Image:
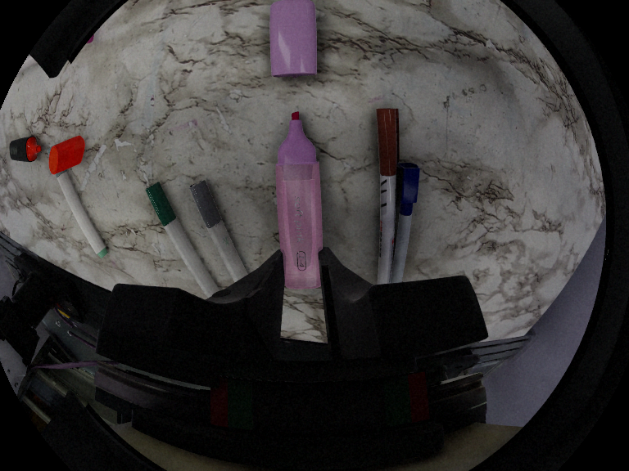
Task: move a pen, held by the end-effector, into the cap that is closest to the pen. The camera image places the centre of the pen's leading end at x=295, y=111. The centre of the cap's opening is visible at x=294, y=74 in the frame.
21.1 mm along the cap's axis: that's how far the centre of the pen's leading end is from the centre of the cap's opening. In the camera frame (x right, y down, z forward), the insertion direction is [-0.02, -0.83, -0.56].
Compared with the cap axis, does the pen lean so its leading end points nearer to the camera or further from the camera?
Further
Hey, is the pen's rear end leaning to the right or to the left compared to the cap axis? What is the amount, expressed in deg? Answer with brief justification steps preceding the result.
Leading end at x=295, y=111
50 mm back along its center line: x=298, y=196
If it were straight, that would be at x=298, y=190
The difference has a component of 0.1 px to the left
At about 1.64 px/mm, that's 0.1 / 1.64 = 0.1 mm
Its rear end leans asin(0.1 / 50) = 0° that way
So: 0°
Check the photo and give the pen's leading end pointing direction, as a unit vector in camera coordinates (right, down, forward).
[-0.04, -0.95, -0.30]
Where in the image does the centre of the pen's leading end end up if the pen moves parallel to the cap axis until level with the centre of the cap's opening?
x=294, y=76
